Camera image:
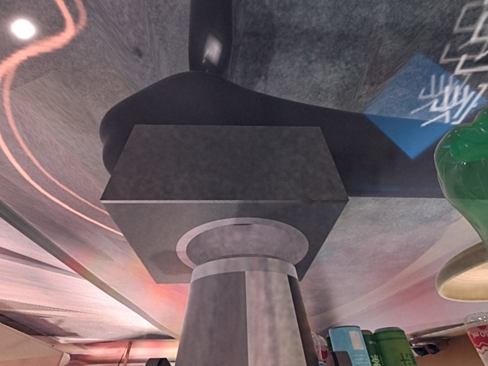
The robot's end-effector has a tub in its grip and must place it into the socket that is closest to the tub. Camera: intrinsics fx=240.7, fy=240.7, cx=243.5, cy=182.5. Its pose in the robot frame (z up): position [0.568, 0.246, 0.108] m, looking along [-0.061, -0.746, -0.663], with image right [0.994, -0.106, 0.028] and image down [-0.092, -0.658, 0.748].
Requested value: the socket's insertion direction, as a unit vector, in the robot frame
[0.00, 0.00, -1.00]

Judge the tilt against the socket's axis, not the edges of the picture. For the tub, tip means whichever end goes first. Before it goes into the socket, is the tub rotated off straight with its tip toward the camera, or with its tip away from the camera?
It's rotated with its tip toward the camera.

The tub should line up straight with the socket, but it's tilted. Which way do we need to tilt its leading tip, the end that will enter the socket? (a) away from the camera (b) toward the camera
a

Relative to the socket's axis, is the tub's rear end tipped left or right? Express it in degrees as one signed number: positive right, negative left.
0

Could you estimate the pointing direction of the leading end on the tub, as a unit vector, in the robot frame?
[0.01, 0.12, -0.99]

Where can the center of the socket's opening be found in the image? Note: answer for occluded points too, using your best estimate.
(242, 253)

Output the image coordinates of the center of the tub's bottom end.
(244, 269)

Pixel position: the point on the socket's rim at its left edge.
(186, 255)

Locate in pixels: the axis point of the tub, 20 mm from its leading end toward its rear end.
(245, 313)

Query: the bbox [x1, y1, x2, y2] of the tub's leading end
[194, 253, 293, 281]

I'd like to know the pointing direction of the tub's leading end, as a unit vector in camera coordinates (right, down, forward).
[-0.03, -0.82, 0.57]

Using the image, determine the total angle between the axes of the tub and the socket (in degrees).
7
